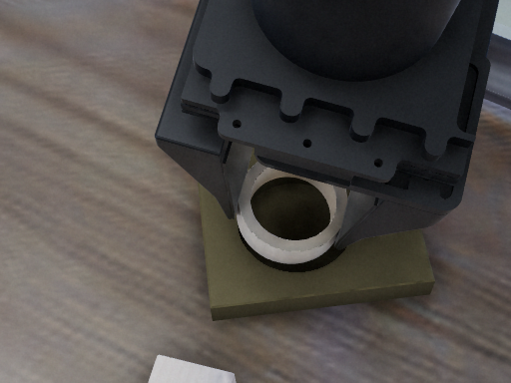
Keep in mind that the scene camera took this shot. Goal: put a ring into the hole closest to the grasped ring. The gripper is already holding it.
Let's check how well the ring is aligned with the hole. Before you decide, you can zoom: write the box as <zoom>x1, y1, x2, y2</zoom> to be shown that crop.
<zoom>110, 120, 370, 380</zoom>
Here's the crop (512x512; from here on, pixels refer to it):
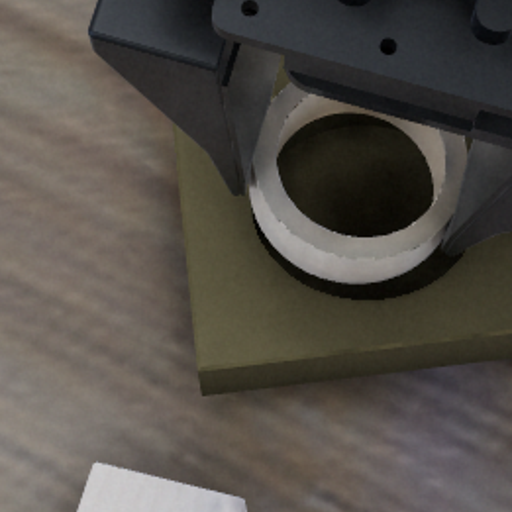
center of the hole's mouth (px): (365, 197)
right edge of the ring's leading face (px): (455, 194)
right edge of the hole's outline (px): (480, 202)
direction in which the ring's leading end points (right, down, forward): [-0.07, 0.40, 0.91]
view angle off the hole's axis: 30°
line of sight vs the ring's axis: 23°
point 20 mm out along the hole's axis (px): (367, 145)
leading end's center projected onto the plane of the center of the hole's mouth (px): (352, 196)
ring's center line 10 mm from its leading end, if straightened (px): (353, 160)
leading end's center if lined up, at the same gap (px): (365, 187)
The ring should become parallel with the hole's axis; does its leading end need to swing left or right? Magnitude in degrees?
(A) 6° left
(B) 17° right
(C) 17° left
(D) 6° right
D
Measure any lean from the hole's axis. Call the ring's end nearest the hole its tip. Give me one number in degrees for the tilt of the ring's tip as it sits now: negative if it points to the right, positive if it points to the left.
+6°
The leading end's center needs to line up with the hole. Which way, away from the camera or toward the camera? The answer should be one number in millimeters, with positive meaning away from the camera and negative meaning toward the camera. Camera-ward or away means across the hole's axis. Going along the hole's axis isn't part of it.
0
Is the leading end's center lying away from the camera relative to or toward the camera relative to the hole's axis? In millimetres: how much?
0 mm
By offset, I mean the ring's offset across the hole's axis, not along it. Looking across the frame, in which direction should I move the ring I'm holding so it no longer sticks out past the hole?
To the right.
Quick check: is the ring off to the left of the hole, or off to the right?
It's off to the left.
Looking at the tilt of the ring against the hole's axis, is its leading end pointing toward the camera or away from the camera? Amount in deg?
away, 8°
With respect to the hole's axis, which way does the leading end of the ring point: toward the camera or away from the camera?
away
